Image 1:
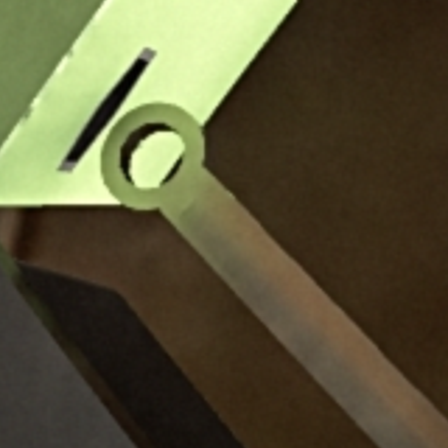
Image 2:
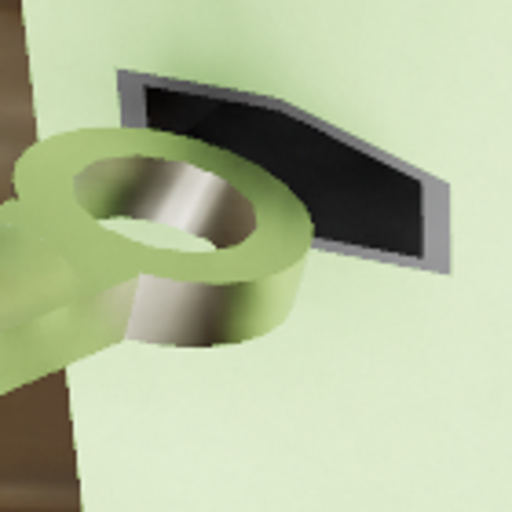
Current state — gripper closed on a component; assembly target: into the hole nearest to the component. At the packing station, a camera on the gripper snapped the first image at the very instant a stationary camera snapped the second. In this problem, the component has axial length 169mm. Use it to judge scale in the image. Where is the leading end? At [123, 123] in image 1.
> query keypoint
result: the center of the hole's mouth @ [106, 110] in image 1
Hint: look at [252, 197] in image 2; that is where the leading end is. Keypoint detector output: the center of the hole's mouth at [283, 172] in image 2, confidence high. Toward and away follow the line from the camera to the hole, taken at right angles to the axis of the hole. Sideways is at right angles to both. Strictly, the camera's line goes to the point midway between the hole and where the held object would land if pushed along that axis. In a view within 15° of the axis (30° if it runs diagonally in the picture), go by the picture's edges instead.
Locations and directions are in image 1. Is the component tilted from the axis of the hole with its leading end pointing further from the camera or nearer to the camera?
further
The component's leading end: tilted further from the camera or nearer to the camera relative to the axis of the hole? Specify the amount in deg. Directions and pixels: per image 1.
15° further
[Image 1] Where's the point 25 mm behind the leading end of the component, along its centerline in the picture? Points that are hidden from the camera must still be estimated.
[225, 234]
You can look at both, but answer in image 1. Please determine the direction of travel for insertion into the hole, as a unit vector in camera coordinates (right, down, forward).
[-0.79, -0.61, -0.05]
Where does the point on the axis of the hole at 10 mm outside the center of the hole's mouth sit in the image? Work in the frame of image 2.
[189, 259]
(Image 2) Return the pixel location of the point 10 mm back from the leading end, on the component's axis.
[139, 242]
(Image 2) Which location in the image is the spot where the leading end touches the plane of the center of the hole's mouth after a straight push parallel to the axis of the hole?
[284, 167]
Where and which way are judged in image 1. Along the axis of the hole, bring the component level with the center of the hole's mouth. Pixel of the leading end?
[106, 110]
